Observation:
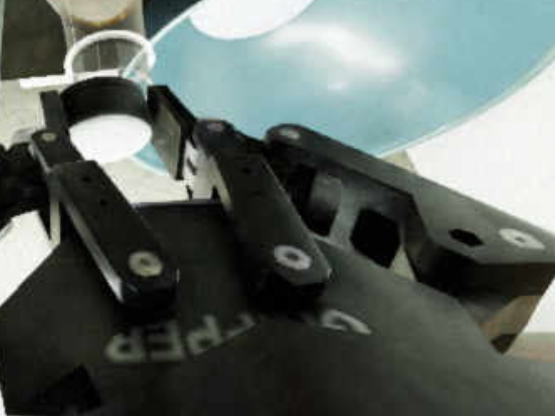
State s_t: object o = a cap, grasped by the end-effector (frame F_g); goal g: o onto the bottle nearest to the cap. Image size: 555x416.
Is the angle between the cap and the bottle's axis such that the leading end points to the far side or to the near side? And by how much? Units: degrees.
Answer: 1° to the far side
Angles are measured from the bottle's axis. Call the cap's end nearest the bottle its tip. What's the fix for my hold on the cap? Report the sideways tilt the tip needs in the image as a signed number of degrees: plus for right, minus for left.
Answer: 4°
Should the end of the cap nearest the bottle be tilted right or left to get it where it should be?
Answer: right
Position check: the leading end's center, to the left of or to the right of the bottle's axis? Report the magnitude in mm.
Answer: 6.8 mm left
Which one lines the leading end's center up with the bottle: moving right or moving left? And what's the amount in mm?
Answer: 6.8 mm right
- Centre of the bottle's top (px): (112, 92)
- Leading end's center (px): (97, 105)
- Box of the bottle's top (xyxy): [73, 67, 152, 115]
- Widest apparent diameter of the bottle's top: 79 px
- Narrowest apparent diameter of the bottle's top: 46 px
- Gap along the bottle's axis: 4.9 mm
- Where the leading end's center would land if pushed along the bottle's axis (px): (96, 95)
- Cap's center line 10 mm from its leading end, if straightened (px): (99, 125)
